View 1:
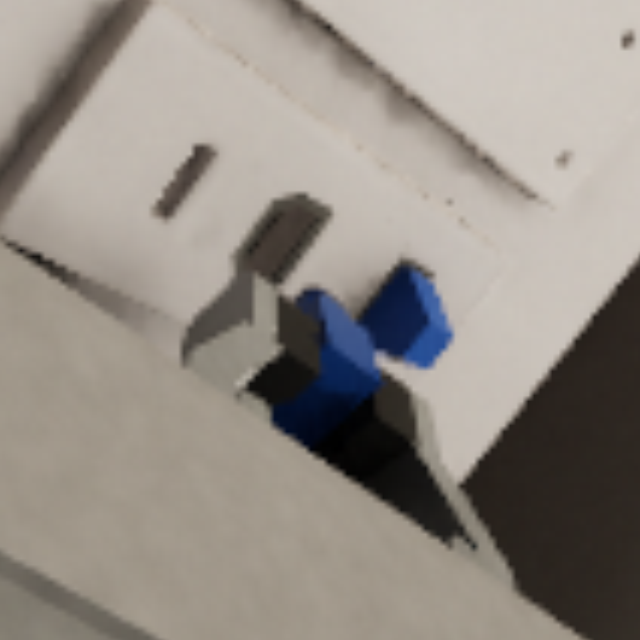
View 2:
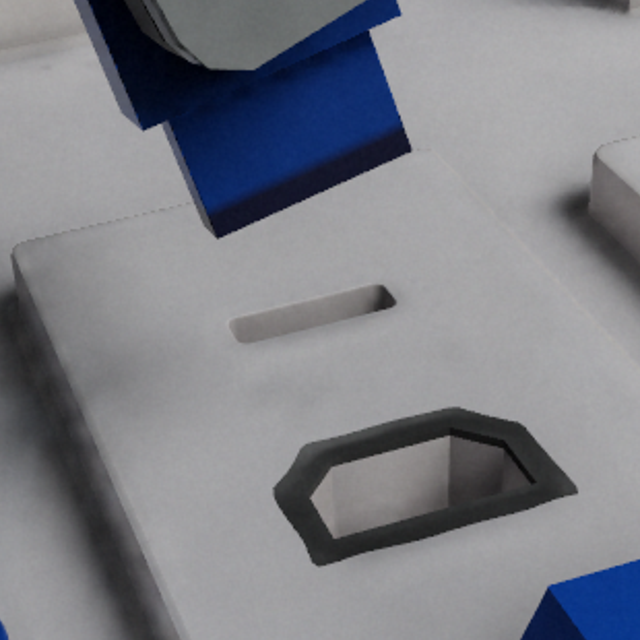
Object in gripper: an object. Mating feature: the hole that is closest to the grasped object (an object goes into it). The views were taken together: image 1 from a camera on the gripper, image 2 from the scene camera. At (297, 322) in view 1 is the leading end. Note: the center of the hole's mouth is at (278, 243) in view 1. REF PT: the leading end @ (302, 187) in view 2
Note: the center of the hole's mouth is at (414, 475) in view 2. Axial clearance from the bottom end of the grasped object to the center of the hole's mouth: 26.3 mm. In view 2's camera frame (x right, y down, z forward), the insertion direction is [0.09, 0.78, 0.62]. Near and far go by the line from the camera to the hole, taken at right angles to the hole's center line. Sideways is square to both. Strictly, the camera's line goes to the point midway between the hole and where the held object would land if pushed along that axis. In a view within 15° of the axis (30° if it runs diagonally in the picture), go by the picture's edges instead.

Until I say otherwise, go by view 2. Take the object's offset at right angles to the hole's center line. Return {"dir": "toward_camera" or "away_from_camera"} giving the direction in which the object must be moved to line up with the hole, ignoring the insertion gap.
{"dir": "toward_camera"}
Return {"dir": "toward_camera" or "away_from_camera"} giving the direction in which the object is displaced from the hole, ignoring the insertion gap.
{"dir": "away_from_camera"}
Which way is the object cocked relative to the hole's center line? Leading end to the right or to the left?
right
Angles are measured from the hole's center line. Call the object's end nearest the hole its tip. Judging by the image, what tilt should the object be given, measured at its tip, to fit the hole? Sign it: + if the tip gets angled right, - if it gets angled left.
-18.6°
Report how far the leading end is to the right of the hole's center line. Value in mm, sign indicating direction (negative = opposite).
-8.5
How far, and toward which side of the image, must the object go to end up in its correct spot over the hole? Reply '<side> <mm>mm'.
right 8.5mm
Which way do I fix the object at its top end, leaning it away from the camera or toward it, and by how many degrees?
Toward the camera, 14.8°
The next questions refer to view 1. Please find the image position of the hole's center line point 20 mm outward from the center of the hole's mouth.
(325, 291)
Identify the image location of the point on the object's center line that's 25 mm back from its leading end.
(310, 402)
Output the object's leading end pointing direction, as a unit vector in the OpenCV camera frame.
[-0.09, -0.45, 0.89]
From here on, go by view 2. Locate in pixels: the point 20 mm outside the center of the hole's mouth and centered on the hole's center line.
(413, 280)
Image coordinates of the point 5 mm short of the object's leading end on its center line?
(280, 128)
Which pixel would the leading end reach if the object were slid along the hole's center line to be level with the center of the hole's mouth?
(316, 447)
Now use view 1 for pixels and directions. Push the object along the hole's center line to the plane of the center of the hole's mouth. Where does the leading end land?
(236, 254)
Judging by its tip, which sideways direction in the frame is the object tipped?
Right
